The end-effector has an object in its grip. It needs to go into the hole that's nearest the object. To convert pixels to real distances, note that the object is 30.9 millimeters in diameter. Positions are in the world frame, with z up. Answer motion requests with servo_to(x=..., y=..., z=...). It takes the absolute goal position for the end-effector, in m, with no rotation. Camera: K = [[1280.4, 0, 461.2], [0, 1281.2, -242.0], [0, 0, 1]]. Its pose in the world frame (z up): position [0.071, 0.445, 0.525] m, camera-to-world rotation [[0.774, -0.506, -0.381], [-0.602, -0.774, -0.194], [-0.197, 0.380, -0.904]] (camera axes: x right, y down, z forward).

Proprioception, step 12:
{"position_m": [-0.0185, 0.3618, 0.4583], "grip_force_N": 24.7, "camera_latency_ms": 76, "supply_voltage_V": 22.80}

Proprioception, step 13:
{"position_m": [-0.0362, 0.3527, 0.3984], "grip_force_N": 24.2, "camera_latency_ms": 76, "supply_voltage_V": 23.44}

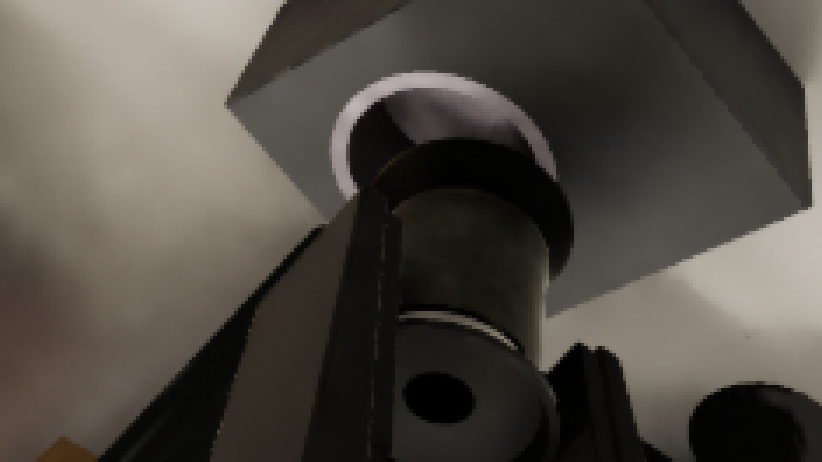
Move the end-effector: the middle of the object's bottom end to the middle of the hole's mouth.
servo_to(x=-0.0440, y=0.3545, z=0.3843)
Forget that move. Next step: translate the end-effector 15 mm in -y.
servo_to(x=-0.0362, y=0.3377, z=0.3984)
